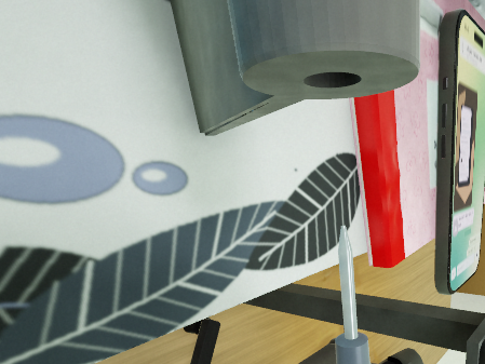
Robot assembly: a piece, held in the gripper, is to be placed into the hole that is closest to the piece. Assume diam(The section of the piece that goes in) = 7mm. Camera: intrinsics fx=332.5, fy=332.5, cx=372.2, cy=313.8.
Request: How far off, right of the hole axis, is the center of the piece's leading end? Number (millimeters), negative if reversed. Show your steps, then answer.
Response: Leading end at (343, 225), hole at (332, 80)
Gap along the axis ≈ 19.1 mm
Pushed straight in, it lands at (330, 83)
Its miss has a component of 1.8 px left
Scale that way ≈ 7.42 px/mm
Offset = 1.8 / 7.42 = 0.2 mm
So: -0.2

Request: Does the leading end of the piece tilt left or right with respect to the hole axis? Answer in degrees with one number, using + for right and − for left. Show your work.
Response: Leading end at (343, 225)
20 mm back along its center line: (351, 336)
If it were straight, that would be at (353, 337)
The difference has a component of 1.8 px left
At about 5.46 px/mm, that's 1.8 / 5.46 = 0.3 mm
Its rear end leans asin(0.3 / 20) = 1° that way, so its leading end points right
So: +1

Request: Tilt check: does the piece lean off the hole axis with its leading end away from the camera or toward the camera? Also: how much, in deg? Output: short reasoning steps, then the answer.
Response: If it were straight, the piece would be seen about 97° from end-on
It's seen about 99° from end-on
Its rear end leans 99 - 97 = 2° away from the camera, so its leading end points toward the camera
So: Toward, 2°

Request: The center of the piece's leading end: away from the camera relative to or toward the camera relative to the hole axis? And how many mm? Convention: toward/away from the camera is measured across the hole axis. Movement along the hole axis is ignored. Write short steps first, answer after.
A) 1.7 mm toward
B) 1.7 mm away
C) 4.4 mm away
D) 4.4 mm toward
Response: Leading end at (343, 225), hole at (332, 80)
Gap along the axis ≈ 19.1 mm
Pushed straight in, it lands at (330, 83)
Its miss has a component of 3.3 px away from the camera
Scale that way ≈ 1.96 px/mm
Offset = 3.3 / 1.96 = 1.7 mm
So: B
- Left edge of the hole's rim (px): (303, 81)
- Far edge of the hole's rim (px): (333, 87)
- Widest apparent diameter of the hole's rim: 58 px
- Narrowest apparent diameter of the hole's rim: 16 px
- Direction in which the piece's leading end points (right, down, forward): [-0.04, -0.91, -0.41]
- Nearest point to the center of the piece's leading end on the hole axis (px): (345, 227)
